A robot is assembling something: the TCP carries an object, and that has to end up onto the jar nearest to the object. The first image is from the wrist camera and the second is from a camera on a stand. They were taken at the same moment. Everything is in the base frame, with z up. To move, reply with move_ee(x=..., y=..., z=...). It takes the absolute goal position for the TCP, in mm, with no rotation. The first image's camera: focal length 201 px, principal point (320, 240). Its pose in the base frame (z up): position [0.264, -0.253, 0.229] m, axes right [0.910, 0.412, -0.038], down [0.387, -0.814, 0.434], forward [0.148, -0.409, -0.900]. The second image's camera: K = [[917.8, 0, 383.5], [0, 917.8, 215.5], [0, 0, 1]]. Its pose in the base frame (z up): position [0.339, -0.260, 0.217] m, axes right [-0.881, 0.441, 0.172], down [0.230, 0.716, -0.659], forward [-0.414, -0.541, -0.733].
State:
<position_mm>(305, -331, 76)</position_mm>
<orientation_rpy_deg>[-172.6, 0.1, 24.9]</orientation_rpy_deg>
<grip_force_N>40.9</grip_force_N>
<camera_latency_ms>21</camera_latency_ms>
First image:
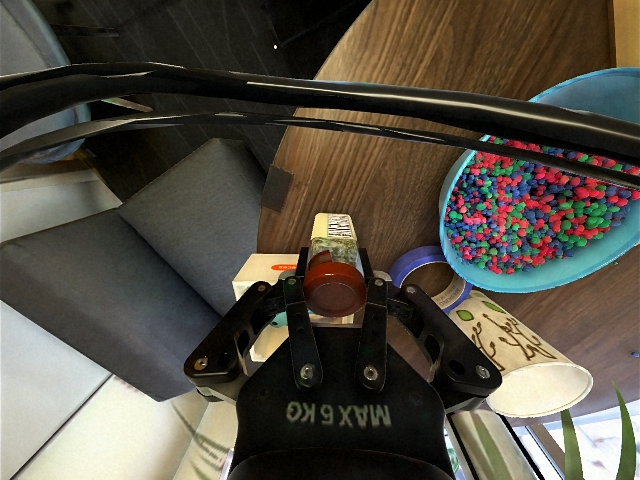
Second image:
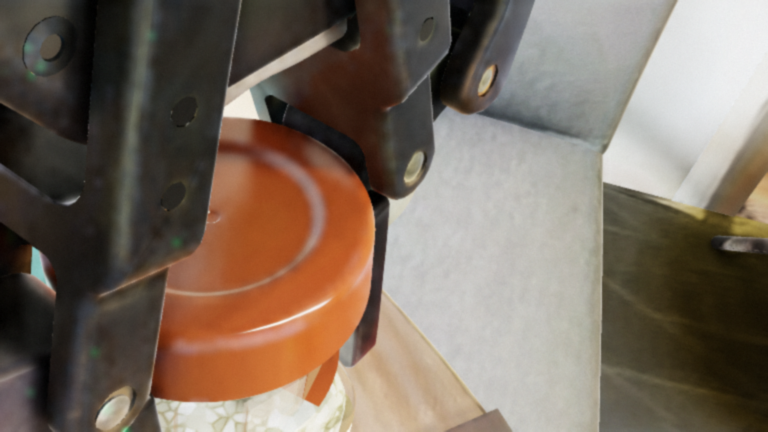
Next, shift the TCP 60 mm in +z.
move_ee(x=305, y=-331, z=136)
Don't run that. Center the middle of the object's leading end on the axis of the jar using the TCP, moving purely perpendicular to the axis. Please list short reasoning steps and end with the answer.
Now at (305, -331, 76)
Move by (1, -2, 0)
x: 305 + 1 = 306
y: -331 - 2 = -333
z: 76 + 0 = 76
So: move_ee(x=306, y=-333, z=76)
